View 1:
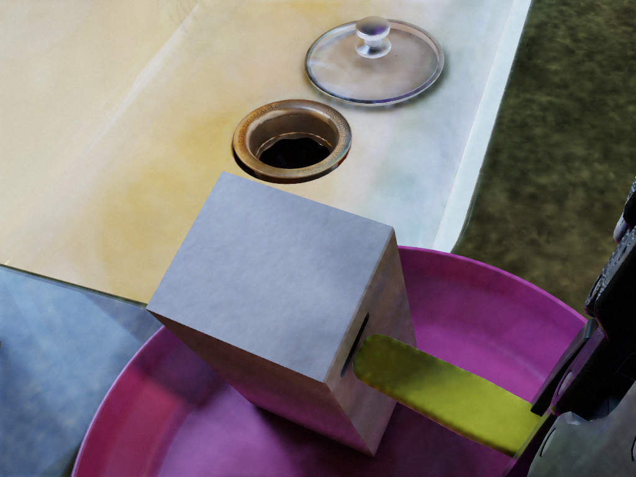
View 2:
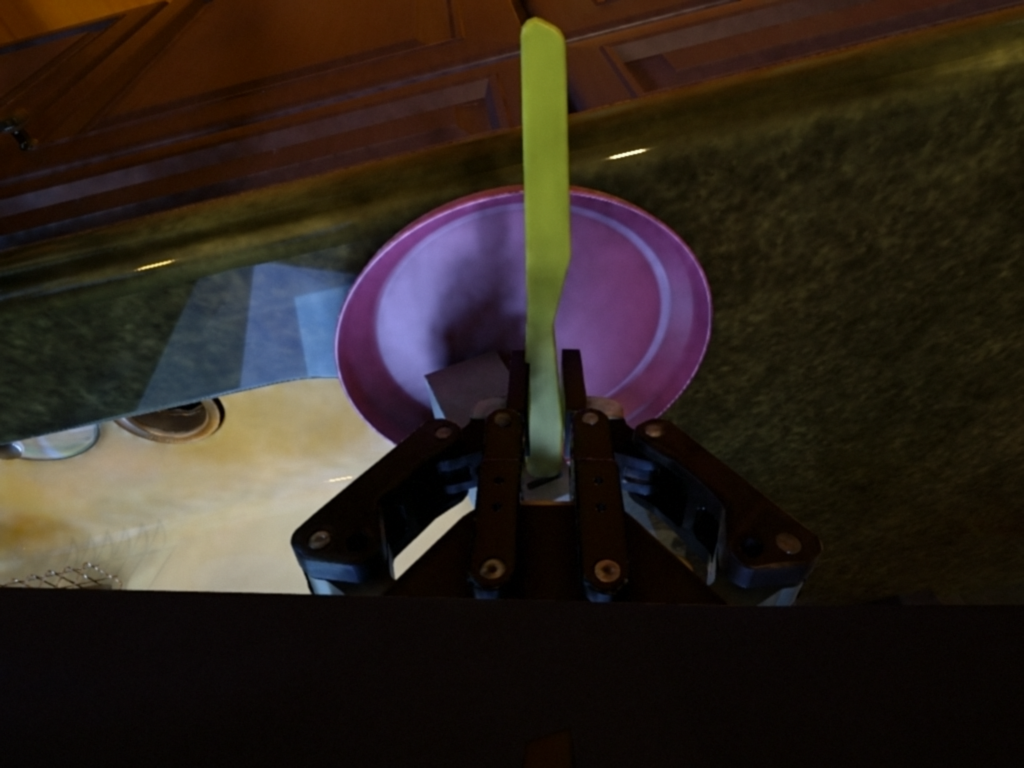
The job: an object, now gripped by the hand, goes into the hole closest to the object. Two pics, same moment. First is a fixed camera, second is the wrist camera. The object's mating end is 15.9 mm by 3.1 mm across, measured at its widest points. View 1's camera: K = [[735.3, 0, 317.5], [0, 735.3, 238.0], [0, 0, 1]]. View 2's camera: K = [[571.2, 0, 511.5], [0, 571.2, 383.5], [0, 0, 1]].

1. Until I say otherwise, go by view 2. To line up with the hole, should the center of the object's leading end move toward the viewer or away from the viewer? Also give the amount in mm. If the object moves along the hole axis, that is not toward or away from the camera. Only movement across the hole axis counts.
toward, 1.7 mm
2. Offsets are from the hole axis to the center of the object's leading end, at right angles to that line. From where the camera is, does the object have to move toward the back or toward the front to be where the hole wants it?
front
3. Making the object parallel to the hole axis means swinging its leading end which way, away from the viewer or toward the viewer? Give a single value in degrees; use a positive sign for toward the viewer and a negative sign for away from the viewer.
-6.7
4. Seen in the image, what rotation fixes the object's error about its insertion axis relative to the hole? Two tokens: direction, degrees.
anticlockwise 24.5
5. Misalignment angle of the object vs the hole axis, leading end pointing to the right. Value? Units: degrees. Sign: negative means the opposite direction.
-1.1
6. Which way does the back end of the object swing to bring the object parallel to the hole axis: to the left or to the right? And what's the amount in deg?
left, 1.1 deg
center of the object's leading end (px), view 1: [358, 350]
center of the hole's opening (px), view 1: [355, 344]
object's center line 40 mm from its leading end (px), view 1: [518, 430]
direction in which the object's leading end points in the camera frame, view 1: [-0.88, -0.40, 0.26]
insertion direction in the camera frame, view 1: [-0.89, -0.31, 0.33]
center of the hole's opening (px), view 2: [544, 480]
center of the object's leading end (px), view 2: [544, 475]
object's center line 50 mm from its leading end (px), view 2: [543, 387]
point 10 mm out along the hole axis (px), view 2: [544, 466]
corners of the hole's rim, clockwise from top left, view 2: [525, 484], [560, 469], [564, 476], [529, 490]
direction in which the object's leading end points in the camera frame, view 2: [0.05, 0.76, 0.64]
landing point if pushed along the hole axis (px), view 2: [544, 476]
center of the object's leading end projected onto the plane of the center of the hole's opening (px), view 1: [355, 348]
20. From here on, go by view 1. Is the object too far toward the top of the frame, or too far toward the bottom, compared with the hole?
Too far toward the bottom
